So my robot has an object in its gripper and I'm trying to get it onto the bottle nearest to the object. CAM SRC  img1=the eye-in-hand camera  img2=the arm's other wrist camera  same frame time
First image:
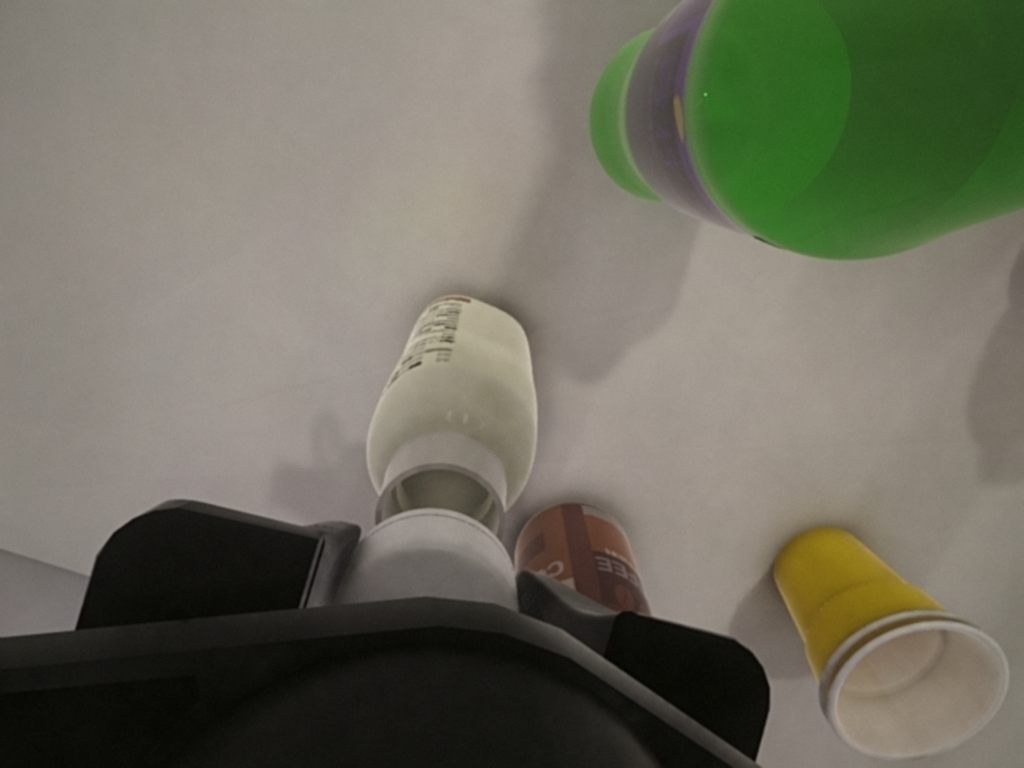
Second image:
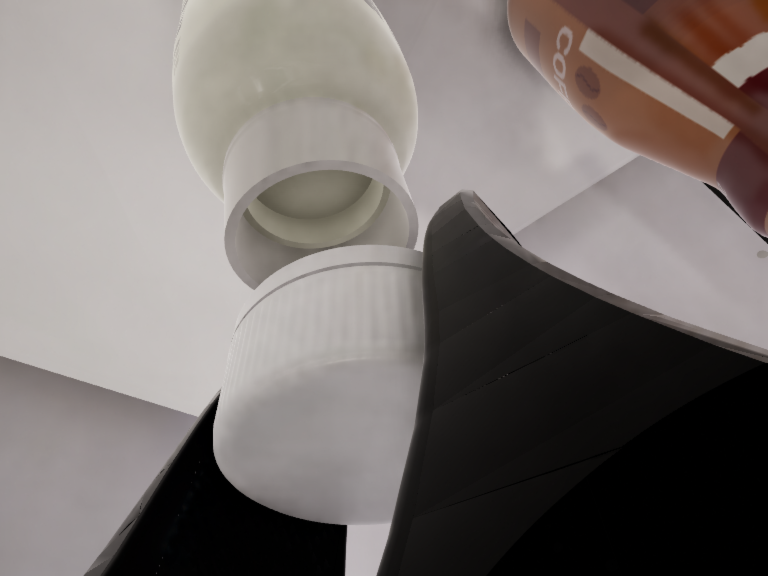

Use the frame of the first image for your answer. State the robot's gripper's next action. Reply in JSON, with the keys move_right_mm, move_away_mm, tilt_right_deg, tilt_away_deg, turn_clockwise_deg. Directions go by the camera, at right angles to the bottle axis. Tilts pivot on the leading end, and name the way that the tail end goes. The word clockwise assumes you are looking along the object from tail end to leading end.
{"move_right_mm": 0.0, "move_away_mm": -4.4, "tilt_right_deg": -1, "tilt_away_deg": 12, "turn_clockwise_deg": 0}
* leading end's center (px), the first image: [430, 590]
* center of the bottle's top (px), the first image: [440, 521]
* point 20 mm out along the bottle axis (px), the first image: [432, 569]
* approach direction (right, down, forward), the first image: [-0.02, -0.35, 0.94]
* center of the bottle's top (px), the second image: [325, 243]
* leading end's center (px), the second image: [368, 351]
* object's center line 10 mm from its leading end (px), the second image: [370, 407]
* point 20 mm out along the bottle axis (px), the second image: [342, 335]
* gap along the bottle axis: 22 mm
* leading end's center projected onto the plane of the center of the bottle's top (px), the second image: [345, 252]
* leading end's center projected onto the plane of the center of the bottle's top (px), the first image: [438, 535]
